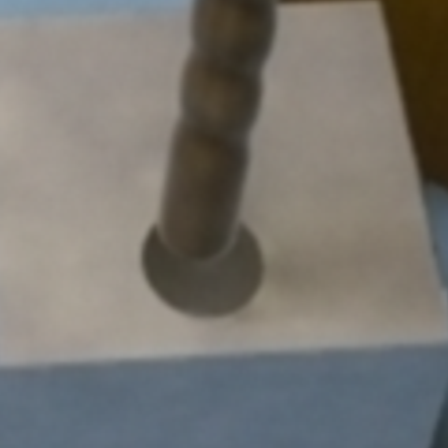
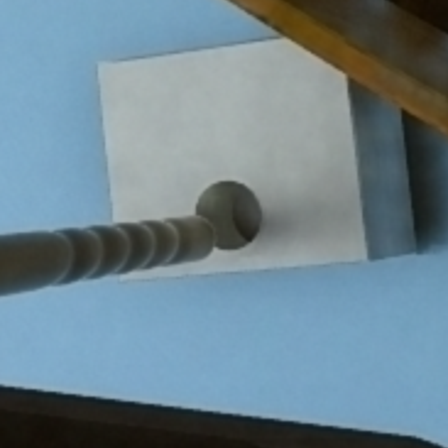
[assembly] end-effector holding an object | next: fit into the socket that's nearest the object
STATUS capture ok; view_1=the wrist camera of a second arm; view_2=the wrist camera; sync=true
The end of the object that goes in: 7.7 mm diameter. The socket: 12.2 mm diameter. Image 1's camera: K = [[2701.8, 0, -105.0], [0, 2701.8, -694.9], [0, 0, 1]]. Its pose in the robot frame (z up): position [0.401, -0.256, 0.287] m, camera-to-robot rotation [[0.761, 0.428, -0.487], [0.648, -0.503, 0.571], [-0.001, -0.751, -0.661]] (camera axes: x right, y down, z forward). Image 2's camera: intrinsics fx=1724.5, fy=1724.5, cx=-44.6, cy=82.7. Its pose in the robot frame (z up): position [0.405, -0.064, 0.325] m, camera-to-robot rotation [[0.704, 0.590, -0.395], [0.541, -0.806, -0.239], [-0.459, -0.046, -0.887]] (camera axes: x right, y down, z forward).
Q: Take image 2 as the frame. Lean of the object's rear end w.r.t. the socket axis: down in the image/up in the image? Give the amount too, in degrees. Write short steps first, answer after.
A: Leading end at (195, 238)
50 mm back along its center line: (84, 253)
If it were straight, that would be at (78, 249)
The difference has a component of 3.6 px down in the image
At about 7.03 px/mm, that's 3.6 / 7.03 = 0.5 mm
Its rear end leans asin(0.5 / 50) = 1° that way, so its leading end points up in the image
Final answer: Down, 1°
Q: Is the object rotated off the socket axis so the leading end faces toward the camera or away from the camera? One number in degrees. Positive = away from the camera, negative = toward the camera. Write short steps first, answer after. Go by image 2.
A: Leading end at (195, 238)
50 mm back along its center line: (84, 253)
If it were straight, that would be at (78, 249)
The difference has a component of 5.7 px toward the camera
At about 6.43 px/mm, that's 5.7 / 6.43 = 0.9 mm
Its rear end leans asin(0.9 / 50) = 1° that way, so its leading end points away from the camera
Final answer: 1
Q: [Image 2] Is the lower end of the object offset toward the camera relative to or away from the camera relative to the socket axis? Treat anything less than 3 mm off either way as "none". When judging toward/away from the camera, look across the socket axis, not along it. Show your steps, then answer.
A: Image 2: leading end at (195, 238), socket at (228, 215)
Image 1: leading end at (195, 228), socket at (202, 261)
Let g be the gap along the axis, d the offset away from image 2's camera, and s the offset downward in image 2
s ≈ 3.4 mm
In image 2 it looks 5.7 mm out along the axis: 0.32 g + 0.95 d - 0.02 s = 5.7
In image 1 it looks 2.8 mm out along the axis: 0.5 g - 0.22 d - 0.84 s = 2.8
Solving: g = 12.2 mm, d = 2.0 mm
Final answer: none
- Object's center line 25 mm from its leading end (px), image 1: (221, 86)
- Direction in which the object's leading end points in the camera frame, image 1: [-0.02, 0.74, 0.67]
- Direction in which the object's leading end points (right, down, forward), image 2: [0.44, 0.04, 0.90]
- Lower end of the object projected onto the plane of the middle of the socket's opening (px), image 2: (218, 235)
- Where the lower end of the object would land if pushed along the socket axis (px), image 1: (186, 293)
